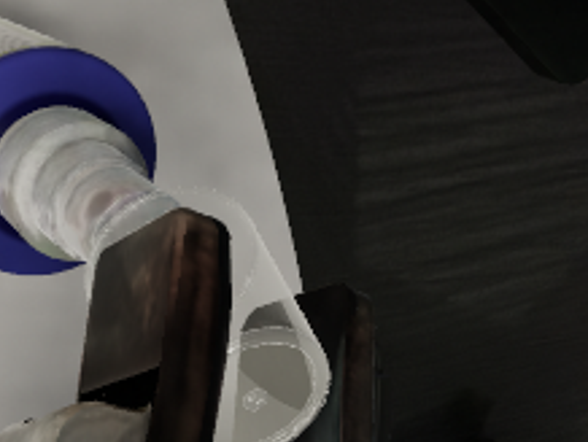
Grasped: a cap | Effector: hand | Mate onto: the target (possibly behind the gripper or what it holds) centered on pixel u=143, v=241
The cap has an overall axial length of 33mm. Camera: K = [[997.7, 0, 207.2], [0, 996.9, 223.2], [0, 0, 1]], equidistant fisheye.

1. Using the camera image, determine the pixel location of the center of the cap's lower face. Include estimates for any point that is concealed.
(173, 266)

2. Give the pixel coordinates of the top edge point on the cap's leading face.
(177, 184)

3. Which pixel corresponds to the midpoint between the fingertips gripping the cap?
(240, 271)

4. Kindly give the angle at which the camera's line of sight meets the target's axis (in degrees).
30.0°

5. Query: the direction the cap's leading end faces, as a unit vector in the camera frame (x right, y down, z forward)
[-0.34, -0.47, 0.81]

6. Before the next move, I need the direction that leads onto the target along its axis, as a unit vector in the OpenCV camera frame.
[-0.45, -0.29, 0.84]

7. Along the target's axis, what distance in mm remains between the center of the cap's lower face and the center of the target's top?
15.3 mm

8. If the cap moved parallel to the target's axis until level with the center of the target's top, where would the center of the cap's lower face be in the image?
(133, 235)

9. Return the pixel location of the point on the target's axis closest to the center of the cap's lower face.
(183, 273)

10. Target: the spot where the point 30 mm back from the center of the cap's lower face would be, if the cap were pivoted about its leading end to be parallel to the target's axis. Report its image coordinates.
(273, 345)

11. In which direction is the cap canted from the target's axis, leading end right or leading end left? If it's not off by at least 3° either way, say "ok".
right

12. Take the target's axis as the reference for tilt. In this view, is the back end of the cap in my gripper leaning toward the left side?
Yes

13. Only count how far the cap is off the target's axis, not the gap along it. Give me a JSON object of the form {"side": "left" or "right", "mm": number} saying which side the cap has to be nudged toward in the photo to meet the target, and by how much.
{"side": "right", "mm": 1.7}

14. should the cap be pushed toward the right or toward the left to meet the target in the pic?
toward the right

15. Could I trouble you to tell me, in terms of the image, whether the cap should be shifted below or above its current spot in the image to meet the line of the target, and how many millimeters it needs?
Below, 1.4 mm

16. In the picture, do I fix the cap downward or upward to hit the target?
Fix it downward in the picture.

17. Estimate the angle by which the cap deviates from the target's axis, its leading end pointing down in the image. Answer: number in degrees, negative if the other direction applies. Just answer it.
-10.5

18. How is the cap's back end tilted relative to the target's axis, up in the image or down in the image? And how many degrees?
down, 10.5°
